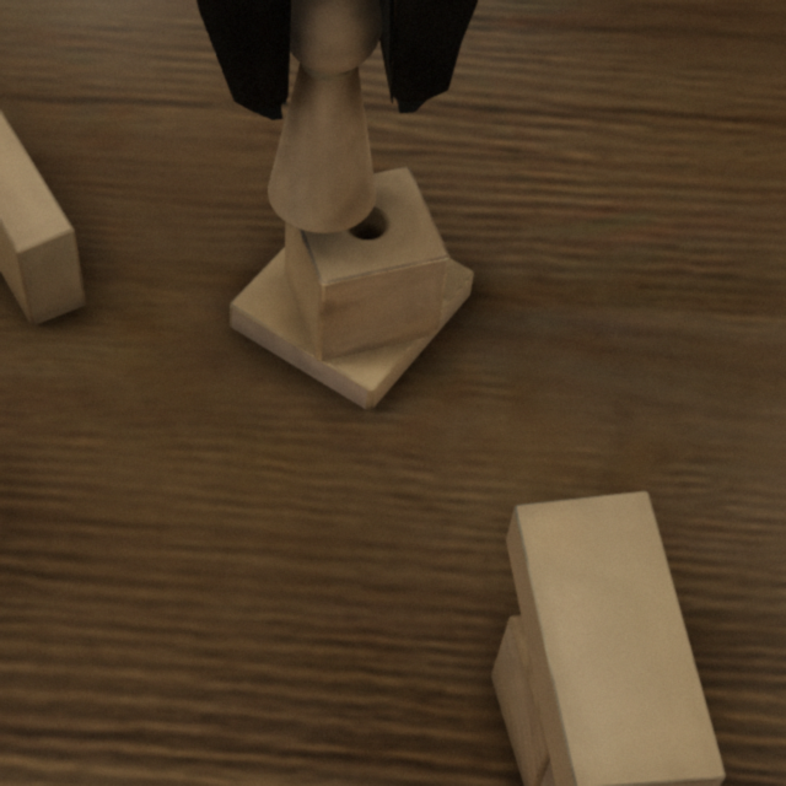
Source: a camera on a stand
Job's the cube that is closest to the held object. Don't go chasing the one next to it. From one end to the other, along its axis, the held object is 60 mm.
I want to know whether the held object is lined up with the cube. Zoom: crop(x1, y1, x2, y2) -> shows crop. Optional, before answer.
crop(140, 0, 540, 400)
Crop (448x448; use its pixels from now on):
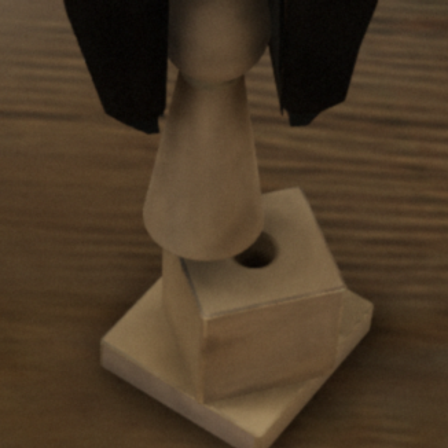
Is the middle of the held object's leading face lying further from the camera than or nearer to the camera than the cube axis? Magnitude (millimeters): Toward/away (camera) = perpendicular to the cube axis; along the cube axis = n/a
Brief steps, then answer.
Lower end at [203, 217], cube at [254, 249]
Gap along the axis ≈ 8.4 mm
Pushed straight on, it lands at [202, 244]
Its miss has a component of 1.5 px further from the camera
Scale that way ≈ 3.69 px/mm
Offset = 1.5 / 3.69 = 0.4 mm
So: Further, 0.4 mm
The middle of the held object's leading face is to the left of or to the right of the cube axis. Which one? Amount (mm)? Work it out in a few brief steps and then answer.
Lower end at [203, 217], cube at [254, 249]
Gap along the axis ≈ 8.4 mm
Pushed straight on, it lands at [202, 244]
Its miss has a component of 51.7 px to the left
Scale that way ≈ 4.87 px/mm
Offset = 51.7 / 4.87 = 10.6 mm
So: Left, 10.6 mm
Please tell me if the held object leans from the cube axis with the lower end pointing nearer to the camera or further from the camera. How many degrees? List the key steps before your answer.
If it were straight, the held object would be seen about 42° from end-on
It's seen about 43° from end-on
Its upper end leans 43 - 42 = 1° further from the camera, so its lower end points nearer to the camera
So: Nearer, 1 degree
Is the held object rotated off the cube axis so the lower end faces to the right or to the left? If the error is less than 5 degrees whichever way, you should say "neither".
neither
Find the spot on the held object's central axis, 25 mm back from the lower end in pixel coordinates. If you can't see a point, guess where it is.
[208, 126]
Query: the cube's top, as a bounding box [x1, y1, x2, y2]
[161, 184, 349, 319]
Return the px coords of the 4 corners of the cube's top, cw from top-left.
[161, 212], [302, 184], [349, 287], [202, 319]
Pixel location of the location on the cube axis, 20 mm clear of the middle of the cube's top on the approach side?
[259, 182]
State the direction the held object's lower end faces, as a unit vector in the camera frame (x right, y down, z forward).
[-0.08, 0.58, 0.81]
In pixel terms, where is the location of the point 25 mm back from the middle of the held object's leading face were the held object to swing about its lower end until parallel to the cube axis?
[207, 128]
